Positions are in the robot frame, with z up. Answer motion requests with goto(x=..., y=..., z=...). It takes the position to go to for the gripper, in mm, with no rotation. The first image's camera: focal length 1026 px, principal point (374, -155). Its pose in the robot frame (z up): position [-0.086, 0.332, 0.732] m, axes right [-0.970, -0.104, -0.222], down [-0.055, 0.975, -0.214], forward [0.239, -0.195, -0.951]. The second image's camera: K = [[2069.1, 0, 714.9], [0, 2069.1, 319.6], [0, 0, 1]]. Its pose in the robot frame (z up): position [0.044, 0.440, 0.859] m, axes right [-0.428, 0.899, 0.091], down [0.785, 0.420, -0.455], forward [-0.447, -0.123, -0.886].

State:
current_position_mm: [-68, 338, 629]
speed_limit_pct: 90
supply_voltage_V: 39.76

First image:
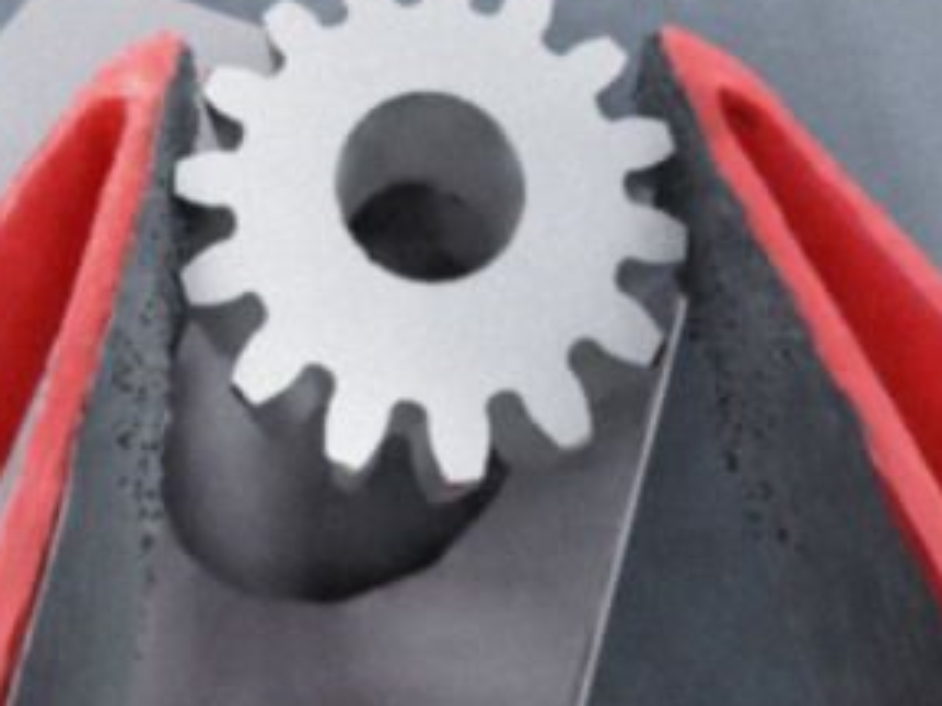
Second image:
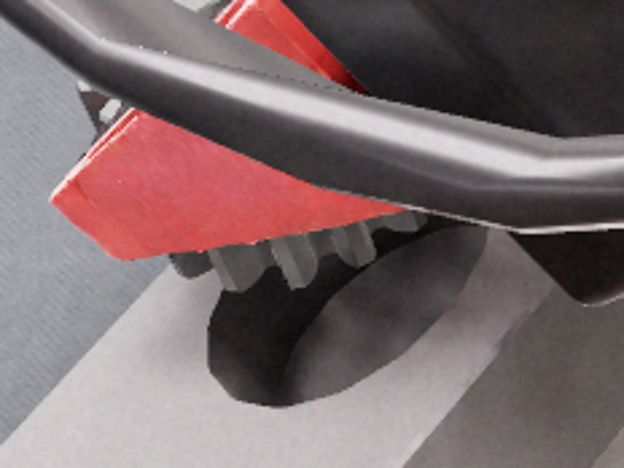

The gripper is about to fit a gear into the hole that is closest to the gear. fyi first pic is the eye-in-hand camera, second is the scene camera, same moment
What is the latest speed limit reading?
90%
